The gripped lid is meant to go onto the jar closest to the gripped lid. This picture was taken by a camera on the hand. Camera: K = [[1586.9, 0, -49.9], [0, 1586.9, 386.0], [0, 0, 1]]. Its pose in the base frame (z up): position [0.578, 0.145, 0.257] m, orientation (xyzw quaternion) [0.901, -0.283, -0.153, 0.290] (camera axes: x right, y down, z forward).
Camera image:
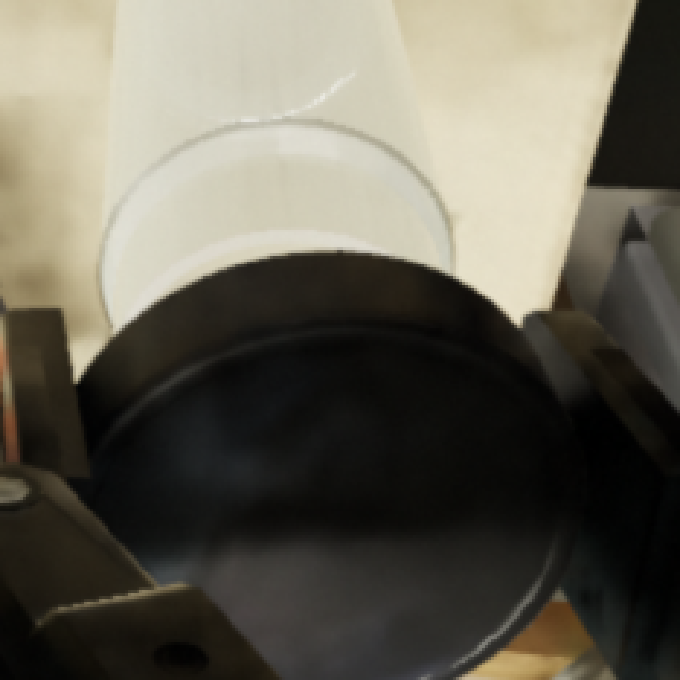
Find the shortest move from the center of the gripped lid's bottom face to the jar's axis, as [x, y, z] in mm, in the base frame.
[-5.0, -8.2, 0.0]
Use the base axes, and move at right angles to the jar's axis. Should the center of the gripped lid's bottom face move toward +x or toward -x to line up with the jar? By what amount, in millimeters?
-x, 5.0 mm
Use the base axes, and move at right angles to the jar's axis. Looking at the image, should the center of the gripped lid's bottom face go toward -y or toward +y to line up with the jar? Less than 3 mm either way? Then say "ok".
-y
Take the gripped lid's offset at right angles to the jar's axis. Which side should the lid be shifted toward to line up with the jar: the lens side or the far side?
the far side
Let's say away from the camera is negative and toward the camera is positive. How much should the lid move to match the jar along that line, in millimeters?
-9.5 mm
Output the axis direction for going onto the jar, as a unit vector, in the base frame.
[0.00, 0.00, -1.00]
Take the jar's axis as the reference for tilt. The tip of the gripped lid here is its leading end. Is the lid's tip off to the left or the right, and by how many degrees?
The left, 6°
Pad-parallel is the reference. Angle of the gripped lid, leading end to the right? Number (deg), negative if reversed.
1
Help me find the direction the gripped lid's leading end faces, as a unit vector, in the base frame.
[-0.11, 0.02, -0.99]
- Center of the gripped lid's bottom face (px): (299, 464)
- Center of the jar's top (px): (282, 374)
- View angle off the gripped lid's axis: 39 degrees
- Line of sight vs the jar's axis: 37 degrees
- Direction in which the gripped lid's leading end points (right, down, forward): [0.01, -0.57, 0.82]
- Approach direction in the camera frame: [0.11, -0.61, 0.79]
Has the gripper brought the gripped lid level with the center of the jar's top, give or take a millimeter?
No
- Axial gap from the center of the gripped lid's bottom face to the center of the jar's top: 28.0 mm
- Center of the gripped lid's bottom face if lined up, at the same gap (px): (295, 533)
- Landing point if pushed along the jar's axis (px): (284, 308)
